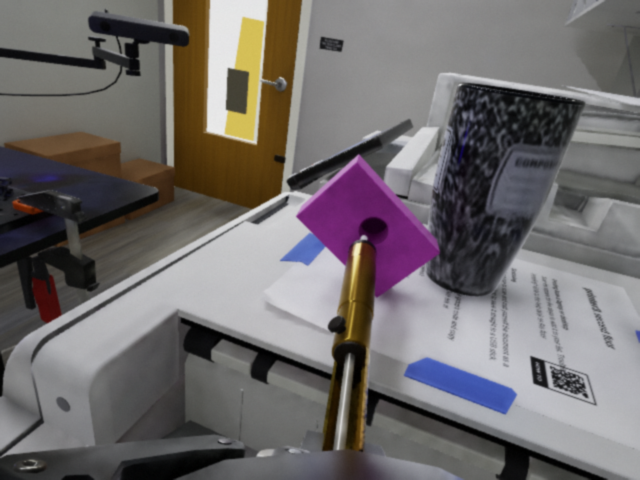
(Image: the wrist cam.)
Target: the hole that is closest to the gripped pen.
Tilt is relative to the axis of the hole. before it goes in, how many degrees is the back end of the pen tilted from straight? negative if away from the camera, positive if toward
-3°
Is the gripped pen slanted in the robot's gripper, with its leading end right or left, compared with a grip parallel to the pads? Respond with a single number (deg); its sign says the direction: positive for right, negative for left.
-1
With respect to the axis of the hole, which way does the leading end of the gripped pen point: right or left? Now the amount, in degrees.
0°
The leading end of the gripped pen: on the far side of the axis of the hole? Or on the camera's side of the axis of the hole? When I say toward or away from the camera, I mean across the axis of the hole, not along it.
Far side
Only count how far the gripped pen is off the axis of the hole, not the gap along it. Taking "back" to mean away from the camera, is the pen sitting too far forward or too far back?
too far back
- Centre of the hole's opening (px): (373, 231)
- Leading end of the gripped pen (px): (364, 238)
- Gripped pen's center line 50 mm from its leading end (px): (359, 274)
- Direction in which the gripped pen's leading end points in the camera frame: [0.15, -0.45, 0.88]
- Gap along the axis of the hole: 0.4 mm
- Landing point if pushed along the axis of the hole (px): (364, 238)
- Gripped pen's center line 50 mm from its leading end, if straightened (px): (360, 271)
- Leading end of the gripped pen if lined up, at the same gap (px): (373, 231)
